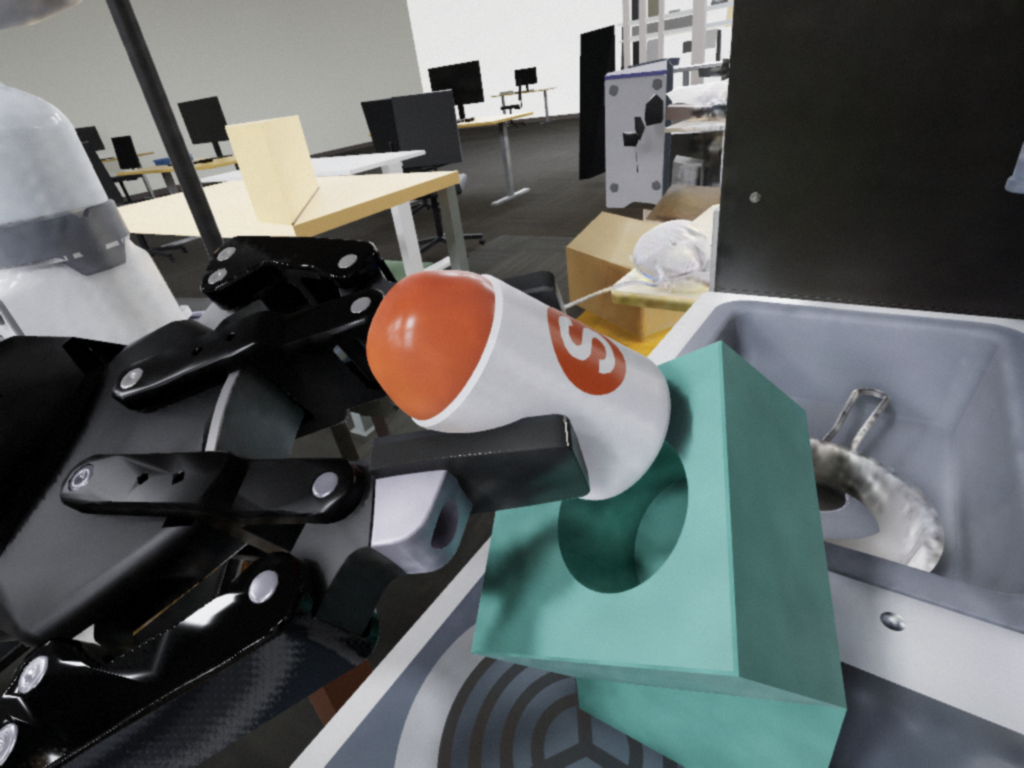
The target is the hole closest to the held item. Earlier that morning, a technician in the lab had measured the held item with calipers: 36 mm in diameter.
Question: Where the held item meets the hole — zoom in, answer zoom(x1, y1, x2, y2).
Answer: zoom(310, 200, 870, 760)
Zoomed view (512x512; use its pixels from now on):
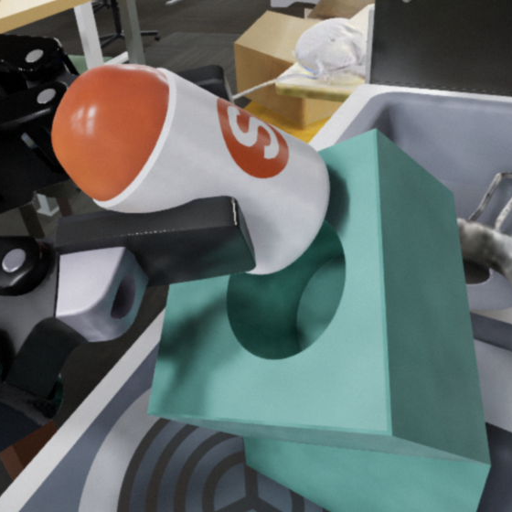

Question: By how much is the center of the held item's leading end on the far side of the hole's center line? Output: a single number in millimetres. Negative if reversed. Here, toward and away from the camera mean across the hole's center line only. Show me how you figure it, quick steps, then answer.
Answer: Leading end at (275, 207), hole at (280, 280)
Gap along the axis ≈ 9.5 mm
Pushed straight in, it lands at (298, 221)
Its miss has a component of 10.5 px to the far side
Scale that way ≈ 2.79 px/mm
Offset = 10.5 / 2.79 = 3.8 mm
Answer: 3.8

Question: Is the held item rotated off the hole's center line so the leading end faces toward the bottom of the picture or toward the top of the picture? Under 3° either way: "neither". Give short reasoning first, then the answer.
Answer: Leading end at (275, 207)
50 mm back along its center line: (108, 125)
If it were straight, that would be at (113, 111)
The difference has a component of 15.0 px toward the bottom of the picture
At about 4.89 px/mm, that's 15.0 / 4.89 = 3.1 mm
Its back end leans asin(3.1 / 50) = 4° that way, so its leading end points toward the top of the picture
Answer: up

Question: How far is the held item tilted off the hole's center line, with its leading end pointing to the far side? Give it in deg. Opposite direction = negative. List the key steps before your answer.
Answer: Leading end at (275, 207)
50 mm back along its center line: (108, 125)
If it were straight, that would be at (113, 111)
The difference has a component of 1.8 px to the near side
At about 1.69 px/mm, that's 1.8 / 1.69 = 1.1 mm
Its back end leans asin(1.1 / 50) = 1° that way, so its leading end points to the far side
Answer: 1

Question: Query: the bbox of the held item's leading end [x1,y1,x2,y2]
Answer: [227, 144, 333, 275]

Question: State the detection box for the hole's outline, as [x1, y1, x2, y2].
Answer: [226, 210, 345, 359]

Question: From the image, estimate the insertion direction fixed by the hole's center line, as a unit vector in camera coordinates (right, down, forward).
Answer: [0.75, 0.43, 0.50]

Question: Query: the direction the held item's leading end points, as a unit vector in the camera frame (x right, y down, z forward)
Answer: [0.77, 0.37, 0.52]

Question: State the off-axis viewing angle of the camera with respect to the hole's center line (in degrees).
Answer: 45
